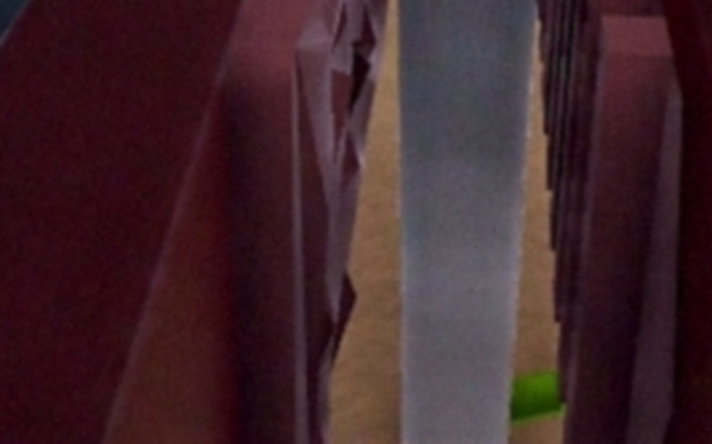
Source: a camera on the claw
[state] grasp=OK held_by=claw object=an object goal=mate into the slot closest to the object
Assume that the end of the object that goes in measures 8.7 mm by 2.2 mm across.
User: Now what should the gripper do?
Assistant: Swing the object's tail end 10.6° left, pivoting on its leading end. Roll it 8.7° counterclockwise, as seen from its tail end. Shift the object 4 mm right and 6 mm away from the camera. Then slide it straight in.
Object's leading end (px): [454, 439]
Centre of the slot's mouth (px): [501, 403]
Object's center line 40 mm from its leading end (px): [471, 21]
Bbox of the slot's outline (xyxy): [441, 373, 563, 433]
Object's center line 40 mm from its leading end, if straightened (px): [360, 26]
